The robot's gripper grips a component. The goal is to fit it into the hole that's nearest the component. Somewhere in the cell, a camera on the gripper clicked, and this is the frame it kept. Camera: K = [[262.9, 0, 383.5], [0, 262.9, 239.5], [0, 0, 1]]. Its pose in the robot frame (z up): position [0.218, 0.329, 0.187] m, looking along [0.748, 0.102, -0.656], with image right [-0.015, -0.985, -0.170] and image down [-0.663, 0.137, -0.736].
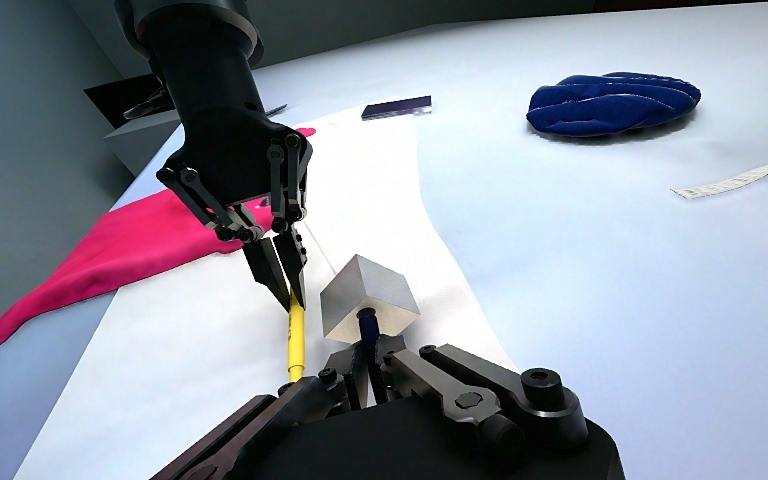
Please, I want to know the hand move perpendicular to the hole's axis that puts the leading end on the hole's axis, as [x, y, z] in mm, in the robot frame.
[-0.1, 0.2, -1.5]
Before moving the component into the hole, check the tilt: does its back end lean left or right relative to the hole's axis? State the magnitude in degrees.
left, 3 deg
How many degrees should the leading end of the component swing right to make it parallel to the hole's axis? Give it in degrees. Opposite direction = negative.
-3
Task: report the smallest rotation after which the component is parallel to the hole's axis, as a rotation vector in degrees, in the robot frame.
[-5, 19, 5]
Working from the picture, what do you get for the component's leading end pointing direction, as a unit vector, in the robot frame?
[0.93, 0.14, 0.34]
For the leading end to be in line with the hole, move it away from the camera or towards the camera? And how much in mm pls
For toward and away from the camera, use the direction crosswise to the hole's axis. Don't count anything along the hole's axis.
away, 2 mm
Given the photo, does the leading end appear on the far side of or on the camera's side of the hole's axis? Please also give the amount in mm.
camera's side, 2 mm
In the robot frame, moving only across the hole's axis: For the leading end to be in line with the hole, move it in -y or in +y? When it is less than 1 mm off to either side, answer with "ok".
ok
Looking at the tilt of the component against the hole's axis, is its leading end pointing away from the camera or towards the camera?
towards
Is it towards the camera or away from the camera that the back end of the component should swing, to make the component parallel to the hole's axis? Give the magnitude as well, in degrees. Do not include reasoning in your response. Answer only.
towards, 20 deg
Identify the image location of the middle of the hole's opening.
[366, 313]
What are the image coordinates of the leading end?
[367, 317]
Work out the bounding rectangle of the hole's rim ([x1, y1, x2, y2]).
[356, 307, 375, 319]
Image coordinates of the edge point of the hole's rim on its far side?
[367, 319]
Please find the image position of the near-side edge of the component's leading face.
[366, 315]
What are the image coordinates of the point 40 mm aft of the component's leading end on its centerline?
[381, 393]
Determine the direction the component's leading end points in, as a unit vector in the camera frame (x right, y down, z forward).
[-0.21, -0.85, 0.49]
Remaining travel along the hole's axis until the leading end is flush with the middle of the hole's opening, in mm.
4 mm
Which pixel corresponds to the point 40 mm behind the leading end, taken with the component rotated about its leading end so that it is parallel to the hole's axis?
[383, 387]
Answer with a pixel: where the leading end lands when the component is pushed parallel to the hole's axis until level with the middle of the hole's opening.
[365, 312]
